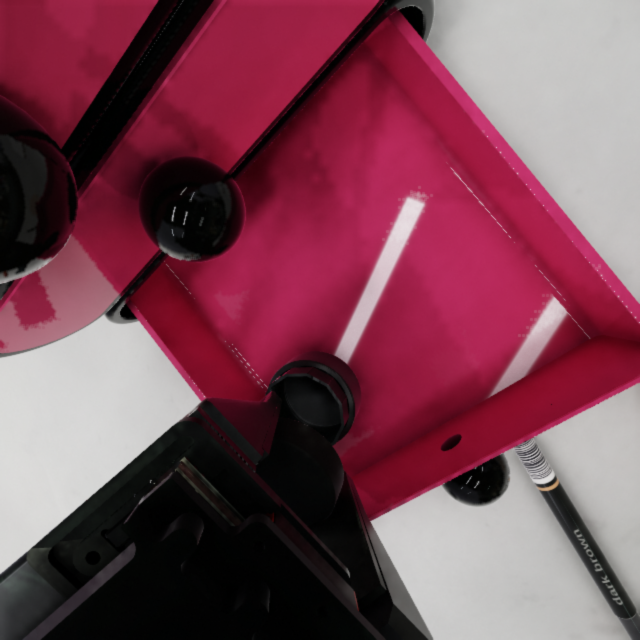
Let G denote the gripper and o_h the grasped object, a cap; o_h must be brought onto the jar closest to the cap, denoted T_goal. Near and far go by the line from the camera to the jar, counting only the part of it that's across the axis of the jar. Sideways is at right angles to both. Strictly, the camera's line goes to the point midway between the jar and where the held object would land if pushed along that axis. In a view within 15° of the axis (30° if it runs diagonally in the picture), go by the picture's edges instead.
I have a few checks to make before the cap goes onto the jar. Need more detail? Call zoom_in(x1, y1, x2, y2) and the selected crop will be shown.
zoom_in(150, 320, 390, 560)
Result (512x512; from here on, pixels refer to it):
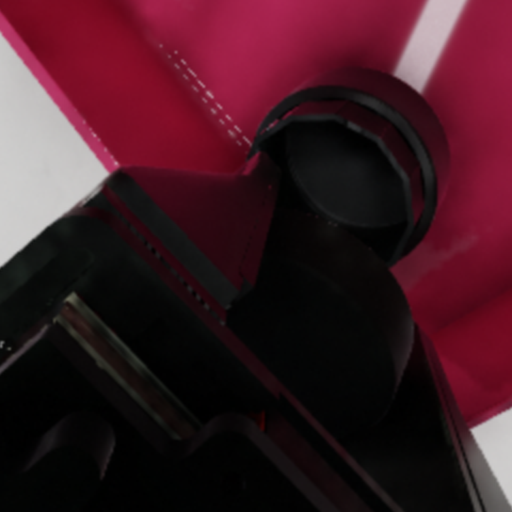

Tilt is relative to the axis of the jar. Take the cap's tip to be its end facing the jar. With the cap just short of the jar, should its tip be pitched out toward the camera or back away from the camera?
Back away from the camera

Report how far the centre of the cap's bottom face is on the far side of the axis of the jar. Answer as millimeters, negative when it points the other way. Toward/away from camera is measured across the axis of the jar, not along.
10.3
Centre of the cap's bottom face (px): (302, 301)
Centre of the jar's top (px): (324, 200)
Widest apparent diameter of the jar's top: 186 px
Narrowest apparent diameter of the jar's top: 158 px
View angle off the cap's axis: 50°
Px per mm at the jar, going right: 4.5
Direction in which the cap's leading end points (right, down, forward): [0.33, -0.40, 0.85]
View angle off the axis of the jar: 32°
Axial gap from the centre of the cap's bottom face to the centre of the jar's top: 18.2 mm
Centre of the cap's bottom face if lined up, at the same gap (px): (293, 239)
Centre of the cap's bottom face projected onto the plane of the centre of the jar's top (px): (332, 257)
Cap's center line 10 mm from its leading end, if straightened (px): (283, 329)
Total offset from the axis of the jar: 13.5 mm
